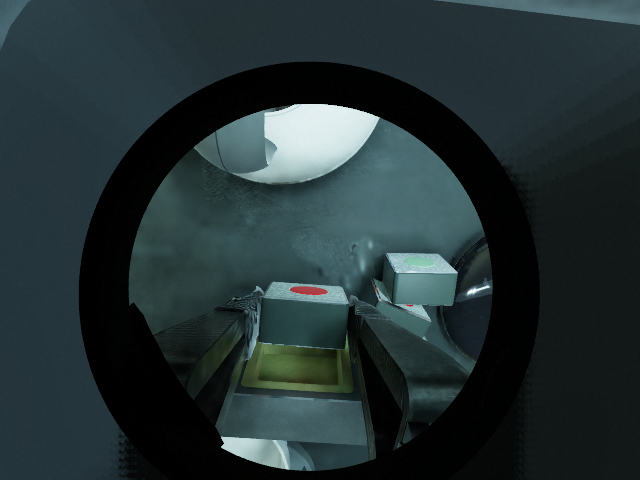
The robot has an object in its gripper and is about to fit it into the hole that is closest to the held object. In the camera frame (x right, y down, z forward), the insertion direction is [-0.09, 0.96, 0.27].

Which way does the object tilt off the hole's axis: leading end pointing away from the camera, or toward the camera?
toward
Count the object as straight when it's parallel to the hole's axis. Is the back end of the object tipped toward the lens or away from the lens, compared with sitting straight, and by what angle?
Away from the lens, 15°
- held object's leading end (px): x=302, y=335
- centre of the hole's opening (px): x=300, y=356
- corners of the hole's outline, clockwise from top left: x=265, y=332, x=338, y=337, x=344, y=386, x=252, y=380
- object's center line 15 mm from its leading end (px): x=305, y=304
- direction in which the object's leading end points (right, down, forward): [-0.09, 1.00, 0.01]
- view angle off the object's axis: 73°
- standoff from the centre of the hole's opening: 12.7 mm
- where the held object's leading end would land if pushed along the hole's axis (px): x=300, y=358
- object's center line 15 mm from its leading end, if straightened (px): x=305, y=307
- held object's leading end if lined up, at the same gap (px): x=302, y=333
